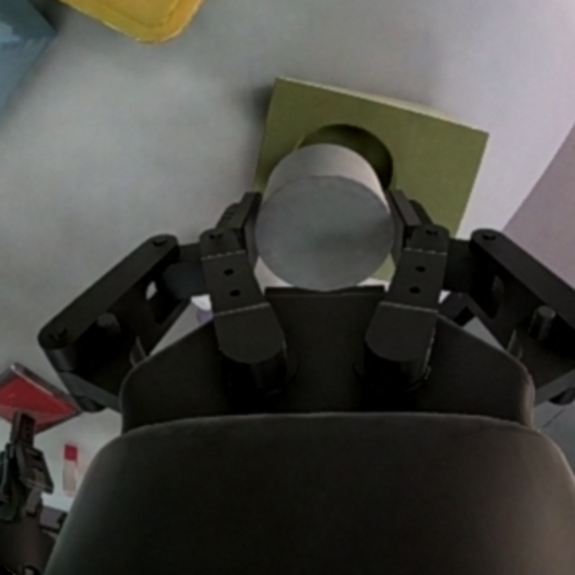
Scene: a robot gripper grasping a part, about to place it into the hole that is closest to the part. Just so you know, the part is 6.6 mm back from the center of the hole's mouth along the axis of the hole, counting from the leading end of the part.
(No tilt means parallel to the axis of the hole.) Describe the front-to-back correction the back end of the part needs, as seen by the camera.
Leaning toward the camera
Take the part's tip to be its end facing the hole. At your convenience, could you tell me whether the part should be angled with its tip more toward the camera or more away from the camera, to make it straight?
Away
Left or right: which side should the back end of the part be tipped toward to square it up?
Left
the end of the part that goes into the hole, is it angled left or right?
left
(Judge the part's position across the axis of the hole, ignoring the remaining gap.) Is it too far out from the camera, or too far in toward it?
Too far out from the camera, 8.7 mm.
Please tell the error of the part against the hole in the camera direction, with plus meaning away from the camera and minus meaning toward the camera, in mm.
+8.7 mm
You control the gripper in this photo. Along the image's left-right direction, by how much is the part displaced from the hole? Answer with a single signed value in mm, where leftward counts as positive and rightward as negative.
+5.8 mm
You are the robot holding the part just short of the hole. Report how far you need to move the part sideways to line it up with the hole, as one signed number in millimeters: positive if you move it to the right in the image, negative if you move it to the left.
+5.8 mm
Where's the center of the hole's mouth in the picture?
(340,180)
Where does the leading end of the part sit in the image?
(323,197)
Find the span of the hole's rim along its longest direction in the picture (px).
112 px
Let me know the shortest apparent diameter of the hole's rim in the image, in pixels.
107 px
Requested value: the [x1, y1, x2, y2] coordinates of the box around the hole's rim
[285, 123, 396, 232]
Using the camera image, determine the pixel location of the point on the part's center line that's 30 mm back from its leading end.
(324,230)
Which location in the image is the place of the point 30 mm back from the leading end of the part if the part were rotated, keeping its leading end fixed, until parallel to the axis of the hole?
(315,220)
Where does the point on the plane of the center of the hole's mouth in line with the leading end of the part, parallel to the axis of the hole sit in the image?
(324,193)
